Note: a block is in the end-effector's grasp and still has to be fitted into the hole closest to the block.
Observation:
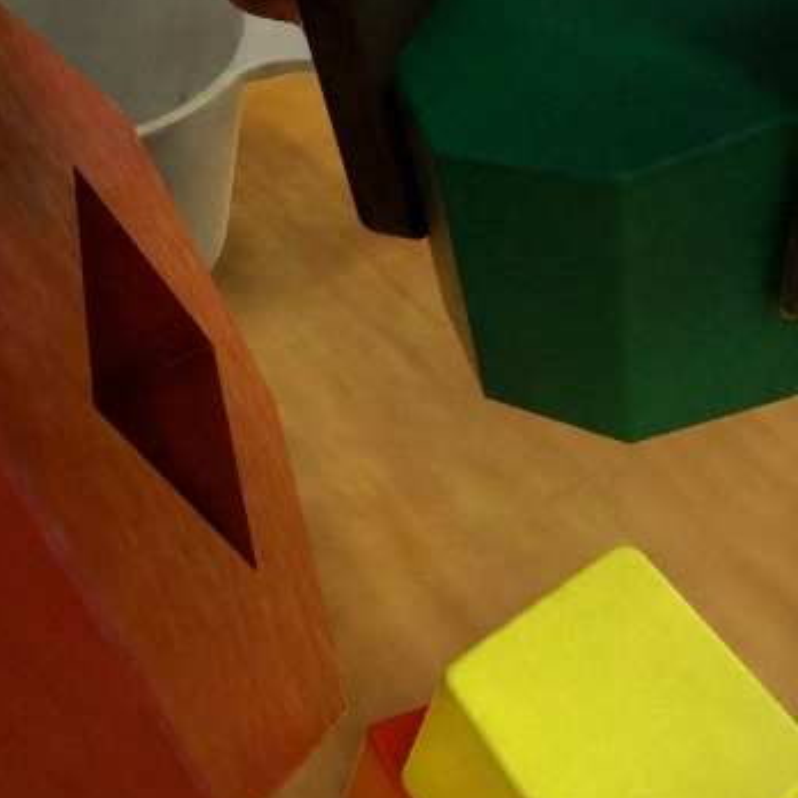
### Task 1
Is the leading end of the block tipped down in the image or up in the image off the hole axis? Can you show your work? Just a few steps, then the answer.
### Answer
Leading end at (438, 241)
30 mm back along its center line: (754, 128)
If it were straight, that would be at (756, 101)
The difference has a component of 24.7 px down in the image
At about 10.54 px/mm, that's 24.7 / 10.54 = 2.3 mm
Its tail end leans asin(2.3 / 30) = 4° that way, so its leading end points up in the image
Answer: Up
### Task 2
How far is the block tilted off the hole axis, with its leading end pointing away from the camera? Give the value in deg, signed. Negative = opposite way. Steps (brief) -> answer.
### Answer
If it were straight, the block would be seen about 90° from end-on
It's seen about 96° from end-on
Its tail end leans 96 - 90 = 6° away from the camera, so its leading end points towards the camera
Answer: -6
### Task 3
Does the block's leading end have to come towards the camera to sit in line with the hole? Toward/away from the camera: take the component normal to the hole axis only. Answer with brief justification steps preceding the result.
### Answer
Leading end at (438, 241), hole at (166, 369)
Gap along the axis ≈ 33.8 mm
Pushed straight in, it lands at (156, 366)
Its miss has a component of 8.3 px towards the camera
Scale that way ≈ 2.41 px/mm
Offset = 8.3 / 2.41 = 3.4 mm
Answer: No
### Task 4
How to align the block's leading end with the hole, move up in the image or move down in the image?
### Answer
Down
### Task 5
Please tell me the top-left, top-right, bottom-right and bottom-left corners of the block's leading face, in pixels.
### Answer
(379, 47), (437, 160), (489, 410), (439, 297)
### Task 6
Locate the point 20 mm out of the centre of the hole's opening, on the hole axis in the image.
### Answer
(321, 300)
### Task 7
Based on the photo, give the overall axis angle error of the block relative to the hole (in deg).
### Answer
7°
